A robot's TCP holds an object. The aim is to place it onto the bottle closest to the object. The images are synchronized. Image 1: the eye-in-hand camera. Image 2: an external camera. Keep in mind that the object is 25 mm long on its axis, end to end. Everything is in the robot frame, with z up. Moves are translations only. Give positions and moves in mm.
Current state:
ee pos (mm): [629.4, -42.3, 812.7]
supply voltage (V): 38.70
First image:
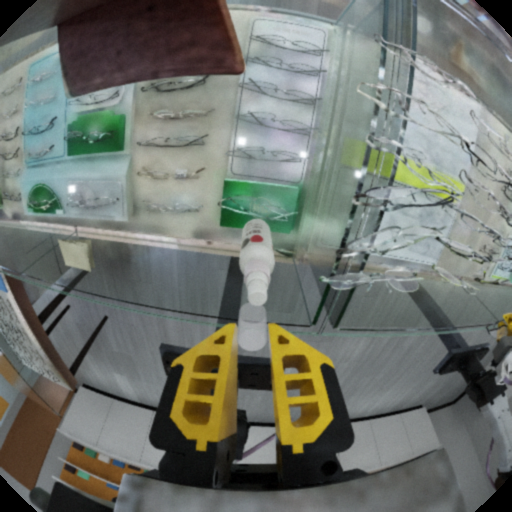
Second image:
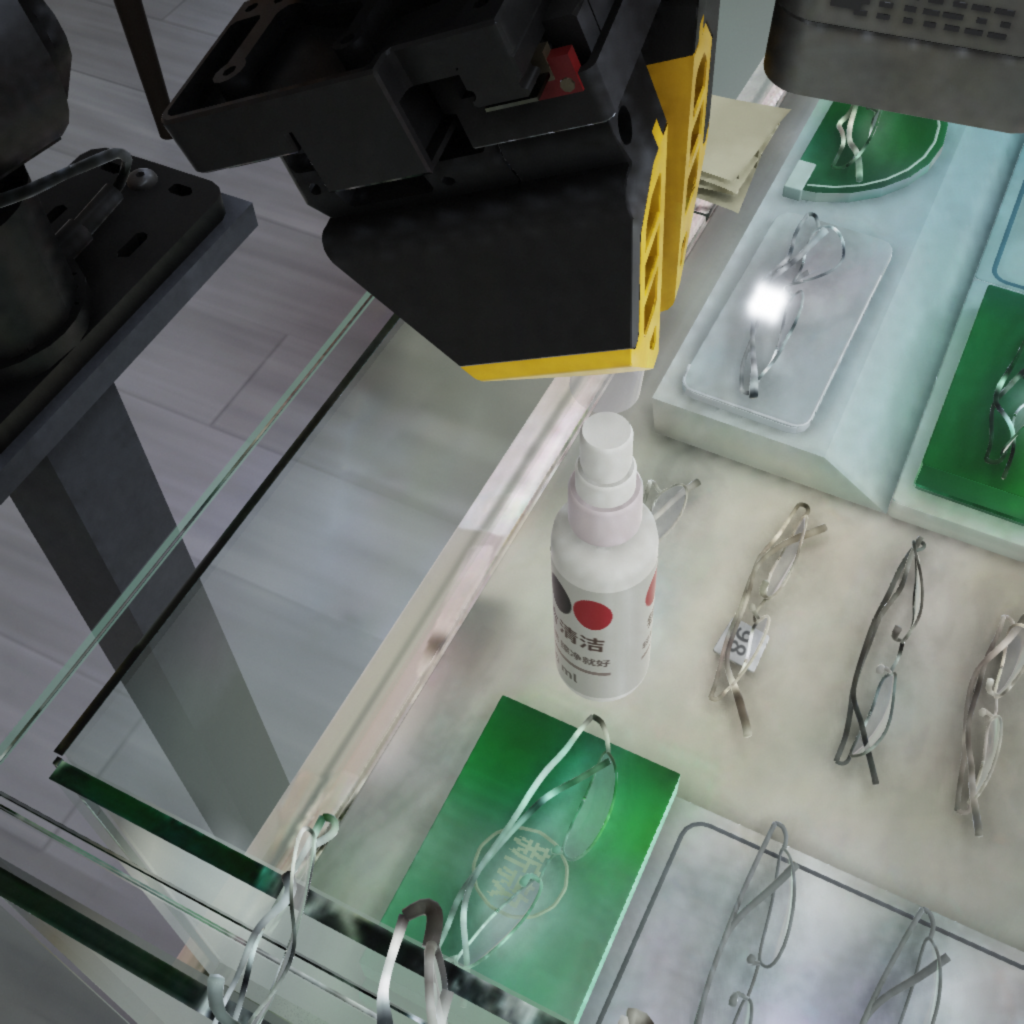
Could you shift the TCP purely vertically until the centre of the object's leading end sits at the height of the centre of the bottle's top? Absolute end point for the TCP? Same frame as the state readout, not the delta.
[629.4, -42.3, 800.8]
